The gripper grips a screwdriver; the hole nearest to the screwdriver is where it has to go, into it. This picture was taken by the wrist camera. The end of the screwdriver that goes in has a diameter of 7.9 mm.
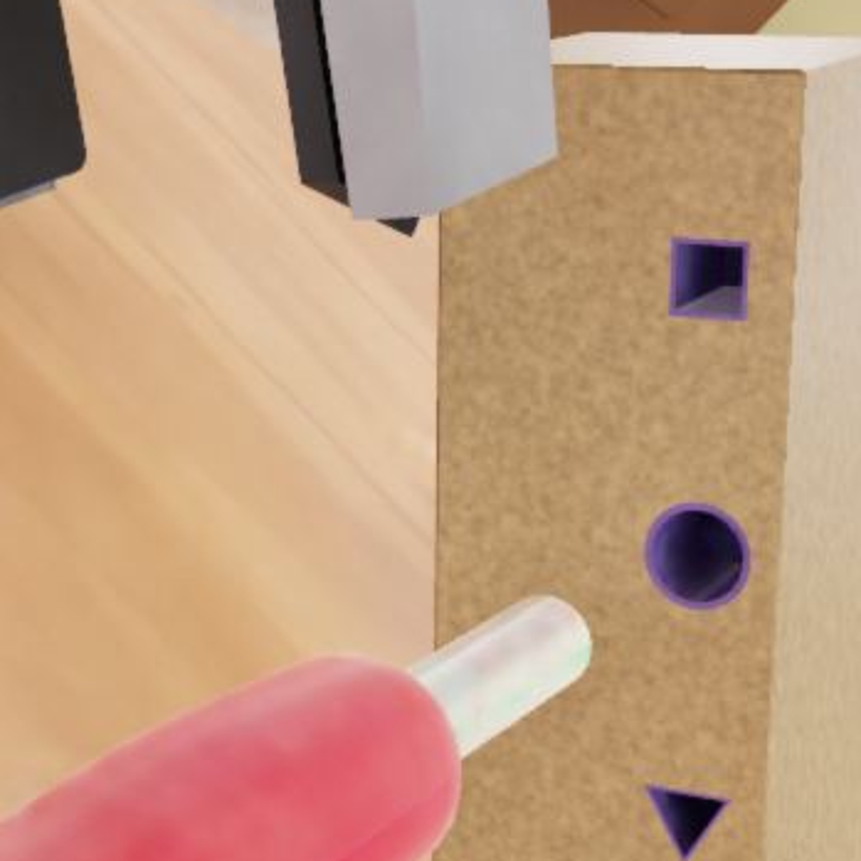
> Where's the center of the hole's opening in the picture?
(697, 556)
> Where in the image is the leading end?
(547, 640)
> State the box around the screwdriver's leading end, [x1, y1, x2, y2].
[503, 593, 592, 686]
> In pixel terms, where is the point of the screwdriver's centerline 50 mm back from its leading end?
(237, 833)
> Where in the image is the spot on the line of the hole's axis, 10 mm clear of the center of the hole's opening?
(661, 584)
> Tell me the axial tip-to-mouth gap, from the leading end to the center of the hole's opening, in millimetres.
35 mm
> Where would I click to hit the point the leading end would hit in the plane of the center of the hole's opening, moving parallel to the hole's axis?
(687, 536)
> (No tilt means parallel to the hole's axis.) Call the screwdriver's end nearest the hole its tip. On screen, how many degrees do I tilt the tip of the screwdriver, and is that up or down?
2°, up
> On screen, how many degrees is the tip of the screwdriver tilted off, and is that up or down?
2°, down
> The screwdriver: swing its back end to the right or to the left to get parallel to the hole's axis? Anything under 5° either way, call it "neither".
neither
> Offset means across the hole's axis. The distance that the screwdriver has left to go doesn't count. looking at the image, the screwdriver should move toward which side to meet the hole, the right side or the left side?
the right side
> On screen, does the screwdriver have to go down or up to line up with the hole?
Down
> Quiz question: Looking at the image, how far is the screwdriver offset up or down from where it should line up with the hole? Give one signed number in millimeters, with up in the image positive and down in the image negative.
+2 mm
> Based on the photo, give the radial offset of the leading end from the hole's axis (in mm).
2 mm
